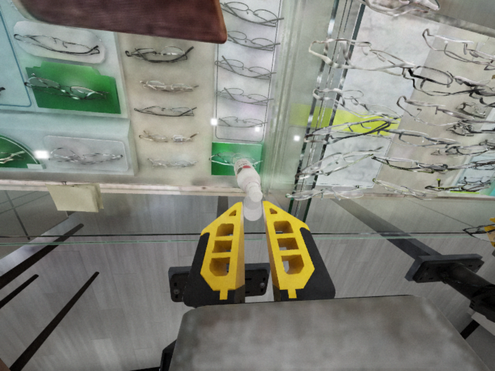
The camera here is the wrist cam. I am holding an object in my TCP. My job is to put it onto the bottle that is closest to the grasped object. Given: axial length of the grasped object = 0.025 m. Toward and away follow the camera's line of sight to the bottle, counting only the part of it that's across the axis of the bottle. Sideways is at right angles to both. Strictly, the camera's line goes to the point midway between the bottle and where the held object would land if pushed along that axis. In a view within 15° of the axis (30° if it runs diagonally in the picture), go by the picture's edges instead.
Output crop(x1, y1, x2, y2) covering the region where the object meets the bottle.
crop(210, 150, 310, 250)
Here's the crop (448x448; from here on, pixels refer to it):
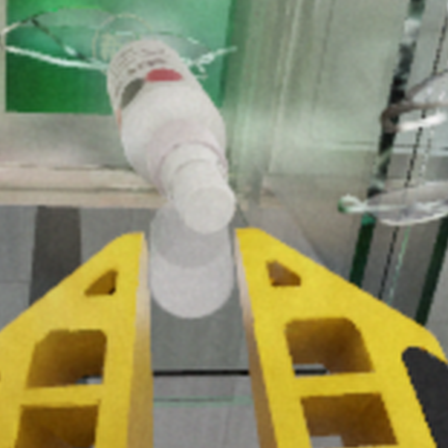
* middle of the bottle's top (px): (208, 209)
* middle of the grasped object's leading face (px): (189, 232)
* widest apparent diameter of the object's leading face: 77 px
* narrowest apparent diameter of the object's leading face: 72 px
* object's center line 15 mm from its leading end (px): (190, 259)
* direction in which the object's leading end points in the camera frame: [0.02, -0.25, 0.97]
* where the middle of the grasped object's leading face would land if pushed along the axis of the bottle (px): (184, 220)
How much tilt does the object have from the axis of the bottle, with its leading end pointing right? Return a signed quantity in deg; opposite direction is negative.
+5.8
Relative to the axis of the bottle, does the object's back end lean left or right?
left
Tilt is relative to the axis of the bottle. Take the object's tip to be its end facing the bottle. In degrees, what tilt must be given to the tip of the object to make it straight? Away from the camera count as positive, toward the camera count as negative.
-9.9°
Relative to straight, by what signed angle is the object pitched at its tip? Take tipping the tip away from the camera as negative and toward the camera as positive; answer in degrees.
-9.9°
